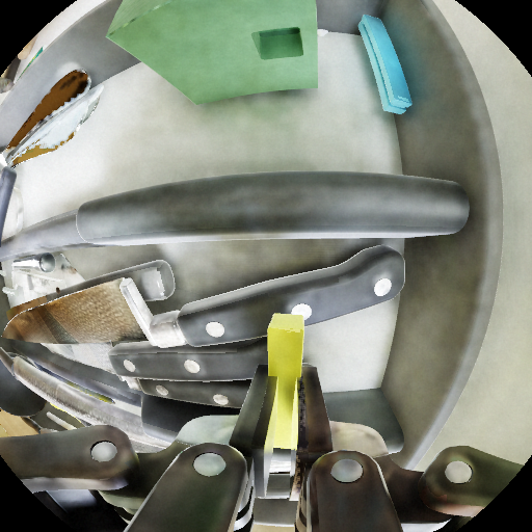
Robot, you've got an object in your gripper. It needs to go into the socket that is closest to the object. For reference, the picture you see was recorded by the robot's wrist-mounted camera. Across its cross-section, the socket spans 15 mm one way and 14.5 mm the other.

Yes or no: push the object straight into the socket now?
No. Twist the object 2 deg anticlockwise, as seen from its tail end. Then push it straight in.
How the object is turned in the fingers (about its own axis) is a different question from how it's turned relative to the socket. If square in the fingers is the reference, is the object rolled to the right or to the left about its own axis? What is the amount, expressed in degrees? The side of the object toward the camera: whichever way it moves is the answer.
3 deg left
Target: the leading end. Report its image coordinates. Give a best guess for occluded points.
(287, 320)
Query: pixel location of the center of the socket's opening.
(279, 44)
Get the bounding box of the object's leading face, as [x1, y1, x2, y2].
[267, 312, 304, 329]
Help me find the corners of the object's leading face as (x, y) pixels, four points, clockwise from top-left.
(272, 312), (304, 313), (304, 329), (267, 327)
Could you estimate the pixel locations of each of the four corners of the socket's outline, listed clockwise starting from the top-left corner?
(250, 33), (300, 26), (303, 56), (261, 60)
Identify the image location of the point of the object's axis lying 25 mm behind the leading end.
(284, 387)
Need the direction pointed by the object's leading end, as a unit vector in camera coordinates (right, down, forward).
[-0.01, -0.98, -0.21]
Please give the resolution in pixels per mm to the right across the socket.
3.2
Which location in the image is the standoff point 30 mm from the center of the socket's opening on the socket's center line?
(284, 120)
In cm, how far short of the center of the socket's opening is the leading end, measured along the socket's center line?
8.4 cm
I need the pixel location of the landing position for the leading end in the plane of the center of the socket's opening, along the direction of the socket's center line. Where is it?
(276, 41)
